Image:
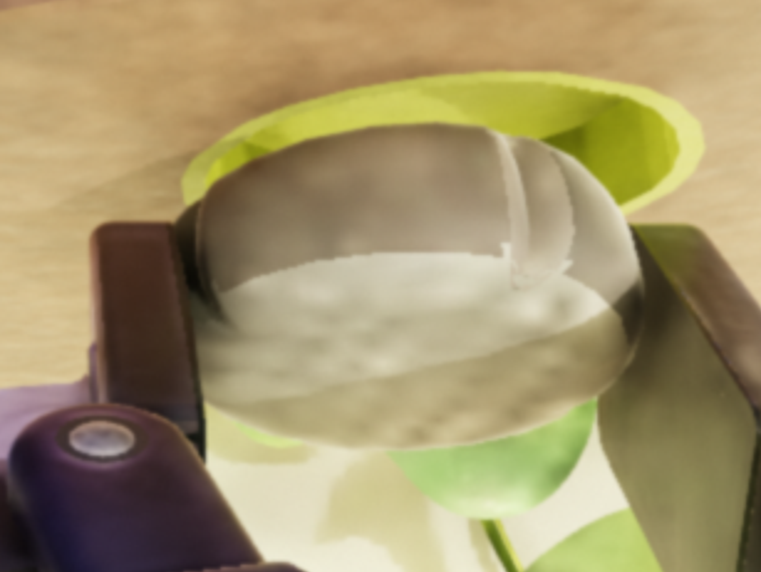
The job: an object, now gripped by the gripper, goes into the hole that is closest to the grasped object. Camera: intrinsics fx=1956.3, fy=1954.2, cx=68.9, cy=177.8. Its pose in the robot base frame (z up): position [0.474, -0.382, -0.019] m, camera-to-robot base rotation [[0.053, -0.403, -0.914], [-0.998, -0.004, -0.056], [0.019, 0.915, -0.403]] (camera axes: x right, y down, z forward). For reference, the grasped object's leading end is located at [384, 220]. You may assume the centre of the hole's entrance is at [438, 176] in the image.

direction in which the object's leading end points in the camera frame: [0.00, -0.82, 0.58]
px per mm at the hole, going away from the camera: 4.4
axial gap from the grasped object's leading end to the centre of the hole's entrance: 5.2 mm
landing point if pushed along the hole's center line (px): [379, 167]
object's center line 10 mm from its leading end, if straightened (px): [393, 328]
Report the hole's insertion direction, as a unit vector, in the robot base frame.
[0.00, 0.00, -1.00]
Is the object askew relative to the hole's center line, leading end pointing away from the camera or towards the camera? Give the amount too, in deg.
11.6 deg away
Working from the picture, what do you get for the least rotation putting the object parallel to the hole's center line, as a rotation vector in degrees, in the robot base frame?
[2, -12, 0]
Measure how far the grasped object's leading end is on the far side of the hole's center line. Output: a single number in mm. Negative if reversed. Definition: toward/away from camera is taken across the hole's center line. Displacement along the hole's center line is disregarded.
-3.3
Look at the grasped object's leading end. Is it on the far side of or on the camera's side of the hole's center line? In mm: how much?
3.3 mm to the camera's side
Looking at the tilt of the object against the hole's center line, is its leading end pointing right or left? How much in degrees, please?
1.1 deg left
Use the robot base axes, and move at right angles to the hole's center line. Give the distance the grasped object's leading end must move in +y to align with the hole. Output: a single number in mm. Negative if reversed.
-5.7
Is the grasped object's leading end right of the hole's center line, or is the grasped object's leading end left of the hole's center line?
left
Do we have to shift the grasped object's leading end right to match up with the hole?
yes
